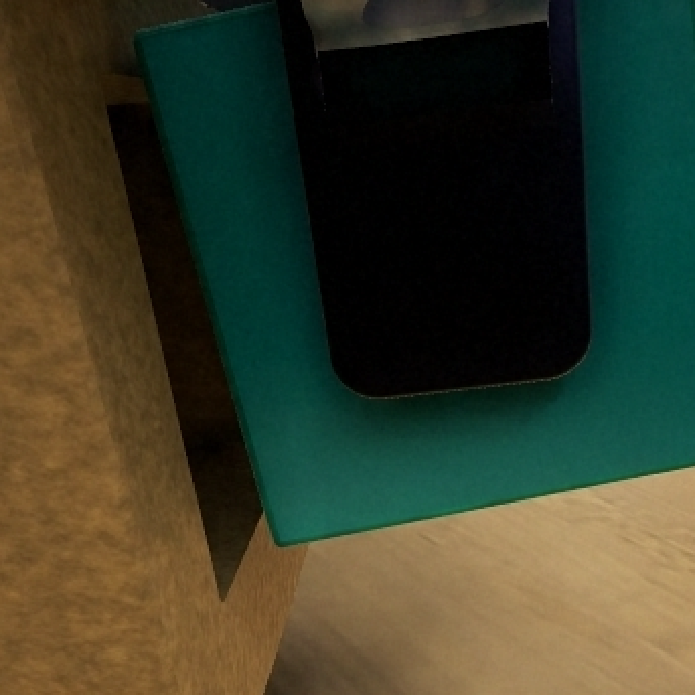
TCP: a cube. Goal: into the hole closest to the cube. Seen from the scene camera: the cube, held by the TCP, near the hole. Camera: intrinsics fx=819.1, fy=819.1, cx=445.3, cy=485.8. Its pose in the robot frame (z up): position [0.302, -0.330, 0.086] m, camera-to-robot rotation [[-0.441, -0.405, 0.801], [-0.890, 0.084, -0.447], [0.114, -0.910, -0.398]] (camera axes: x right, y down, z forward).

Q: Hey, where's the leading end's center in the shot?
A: (256, 294)
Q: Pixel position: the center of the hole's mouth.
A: (229, 316)
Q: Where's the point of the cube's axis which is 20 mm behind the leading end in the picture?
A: (431, 258)
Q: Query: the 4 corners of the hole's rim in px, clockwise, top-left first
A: (96, 66), (235, 94), (295, 440), (221, 606)
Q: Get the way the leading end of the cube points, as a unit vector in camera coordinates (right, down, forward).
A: [-0.98, 0.19, 0.04]
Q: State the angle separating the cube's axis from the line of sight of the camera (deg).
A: 78°
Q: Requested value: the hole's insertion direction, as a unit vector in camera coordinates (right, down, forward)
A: [-1.00, 0.09, 0.02]
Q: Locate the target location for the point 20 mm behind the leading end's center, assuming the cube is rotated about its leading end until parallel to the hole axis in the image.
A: (434, 277)
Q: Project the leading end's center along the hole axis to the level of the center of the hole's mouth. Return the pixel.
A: (226, 297)
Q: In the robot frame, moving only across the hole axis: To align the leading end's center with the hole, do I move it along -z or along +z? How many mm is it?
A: -z, 2.1 mm
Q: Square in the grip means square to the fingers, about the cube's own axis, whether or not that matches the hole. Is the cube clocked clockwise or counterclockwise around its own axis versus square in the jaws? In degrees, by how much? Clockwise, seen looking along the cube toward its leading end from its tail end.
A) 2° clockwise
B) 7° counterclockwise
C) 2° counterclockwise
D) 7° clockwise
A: A
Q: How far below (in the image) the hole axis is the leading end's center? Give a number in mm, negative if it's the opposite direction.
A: -2.1
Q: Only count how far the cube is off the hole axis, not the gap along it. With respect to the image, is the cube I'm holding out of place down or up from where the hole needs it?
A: up
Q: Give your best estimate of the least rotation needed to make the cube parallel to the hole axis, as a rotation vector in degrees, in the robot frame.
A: [5, -3, -2]
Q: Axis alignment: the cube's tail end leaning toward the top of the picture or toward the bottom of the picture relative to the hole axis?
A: Up
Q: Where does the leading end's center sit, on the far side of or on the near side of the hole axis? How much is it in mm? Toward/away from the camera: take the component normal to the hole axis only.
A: Near side, 0.2 mm
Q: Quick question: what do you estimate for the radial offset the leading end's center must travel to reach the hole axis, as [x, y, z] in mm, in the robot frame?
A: [-0.4, -0.3, -2.1]
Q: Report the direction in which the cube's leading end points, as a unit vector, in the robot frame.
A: [0.38, 0.87, -0.30]
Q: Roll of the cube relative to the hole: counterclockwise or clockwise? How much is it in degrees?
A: Clockwise, 6°
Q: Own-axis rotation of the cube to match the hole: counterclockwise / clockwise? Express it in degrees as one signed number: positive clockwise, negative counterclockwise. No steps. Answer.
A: -6
